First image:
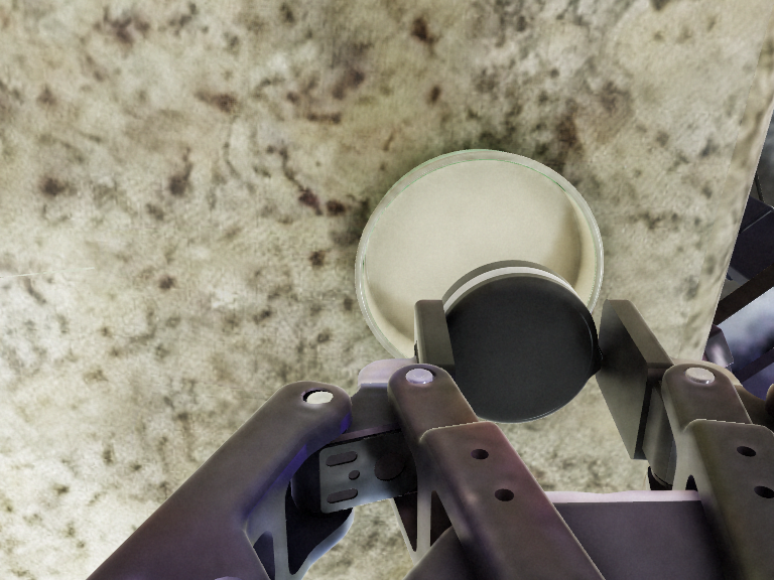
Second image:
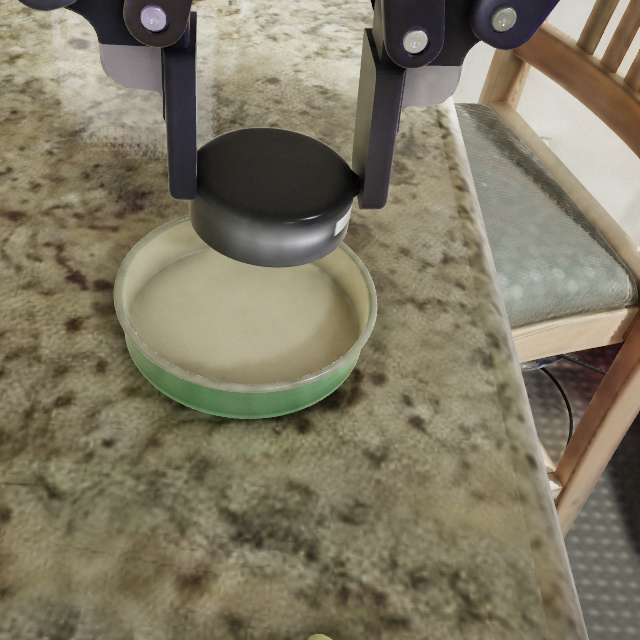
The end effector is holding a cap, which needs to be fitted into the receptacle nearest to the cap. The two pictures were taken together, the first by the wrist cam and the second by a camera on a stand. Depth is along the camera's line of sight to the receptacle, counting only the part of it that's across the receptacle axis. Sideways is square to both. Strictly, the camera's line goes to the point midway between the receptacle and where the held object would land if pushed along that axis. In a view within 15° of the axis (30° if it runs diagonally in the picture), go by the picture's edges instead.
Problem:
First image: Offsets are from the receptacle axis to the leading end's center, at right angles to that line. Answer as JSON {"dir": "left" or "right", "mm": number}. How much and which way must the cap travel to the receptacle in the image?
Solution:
{"dir": "left", "mm": 1.6}
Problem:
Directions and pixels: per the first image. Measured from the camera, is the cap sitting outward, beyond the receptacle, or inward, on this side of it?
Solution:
Outward
